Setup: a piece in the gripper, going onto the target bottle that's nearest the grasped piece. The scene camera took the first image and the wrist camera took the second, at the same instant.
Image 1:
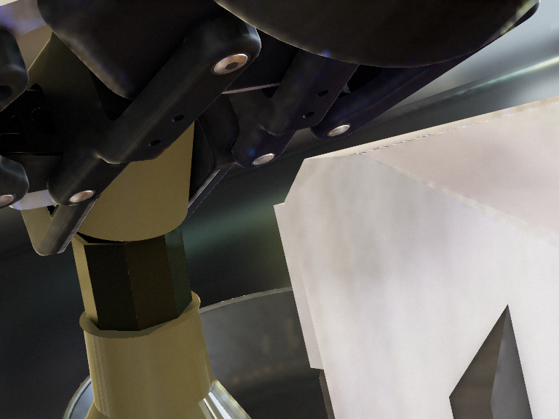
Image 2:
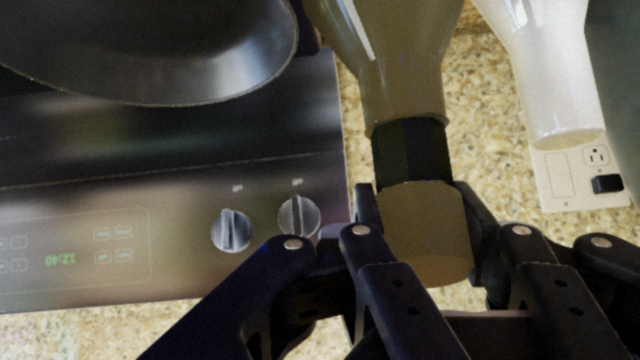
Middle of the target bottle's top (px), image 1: (124, 225)
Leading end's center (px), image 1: (121, 206)
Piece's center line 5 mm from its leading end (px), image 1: (122, 189)
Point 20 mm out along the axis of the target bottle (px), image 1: (110, 147)
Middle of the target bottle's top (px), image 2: (414, 189)
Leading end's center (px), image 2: (414, 203)
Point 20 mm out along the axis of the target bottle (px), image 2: (422, 247)
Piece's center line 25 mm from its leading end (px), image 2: (423, 272)
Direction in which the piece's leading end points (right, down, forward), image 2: [0.00, -0.86, 0.52]
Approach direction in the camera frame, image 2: [-0.08, -0.97, 0.25]
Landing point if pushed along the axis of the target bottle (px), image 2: (412, 190)
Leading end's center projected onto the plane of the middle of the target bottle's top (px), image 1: (124, 224)

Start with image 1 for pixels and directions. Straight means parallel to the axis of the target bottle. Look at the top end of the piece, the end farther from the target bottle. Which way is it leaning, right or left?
Right

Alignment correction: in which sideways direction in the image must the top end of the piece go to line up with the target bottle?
Left

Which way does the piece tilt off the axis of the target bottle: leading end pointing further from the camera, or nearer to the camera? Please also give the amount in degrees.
Further, 14°

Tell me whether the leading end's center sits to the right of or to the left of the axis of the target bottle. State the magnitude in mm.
0.0 mm

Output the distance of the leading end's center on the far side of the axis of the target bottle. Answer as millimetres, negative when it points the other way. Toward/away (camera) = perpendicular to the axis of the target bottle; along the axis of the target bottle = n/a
0.8

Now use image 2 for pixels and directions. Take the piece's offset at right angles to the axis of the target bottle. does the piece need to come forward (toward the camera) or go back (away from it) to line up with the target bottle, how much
forward, 0.6 mm

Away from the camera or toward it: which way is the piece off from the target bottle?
away
